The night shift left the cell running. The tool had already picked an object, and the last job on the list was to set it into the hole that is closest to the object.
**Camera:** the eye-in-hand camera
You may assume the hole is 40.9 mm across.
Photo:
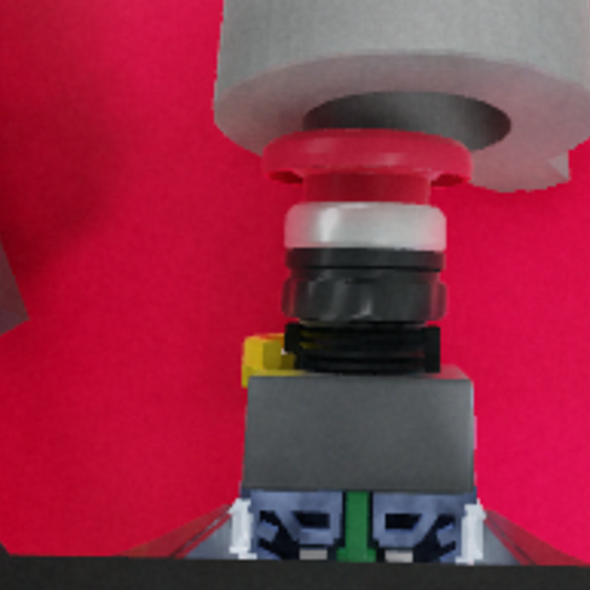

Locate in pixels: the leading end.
(367, 136)
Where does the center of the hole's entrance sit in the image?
(406, 128)
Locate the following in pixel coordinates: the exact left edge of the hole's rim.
(301, 126)
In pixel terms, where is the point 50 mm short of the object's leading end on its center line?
(360, 428)
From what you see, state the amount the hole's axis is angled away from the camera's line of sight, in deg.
71°
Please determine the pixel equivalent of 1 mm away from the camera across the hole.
1.7
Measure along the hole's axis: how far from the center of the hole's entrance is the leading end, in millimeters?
3 mm
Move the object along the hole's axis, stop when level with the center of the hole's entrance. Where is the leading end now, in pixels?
(368, 119)
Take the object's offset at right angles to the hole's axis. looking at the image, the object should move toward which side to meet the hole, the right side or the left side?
the right side
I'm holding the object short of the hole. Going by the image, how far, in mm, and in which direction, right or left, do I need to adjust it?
7 mm, right
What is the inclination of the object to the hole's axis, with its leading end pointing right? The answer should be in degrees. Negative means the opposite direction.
0
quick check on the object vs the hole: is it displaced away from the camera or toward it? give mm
toward the camera, 5 mm
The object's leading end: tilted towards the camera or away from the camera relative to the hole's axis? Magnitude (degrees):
towards, 9°
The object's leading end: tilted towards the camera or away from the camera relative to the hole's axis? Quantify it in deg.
towards, 9°
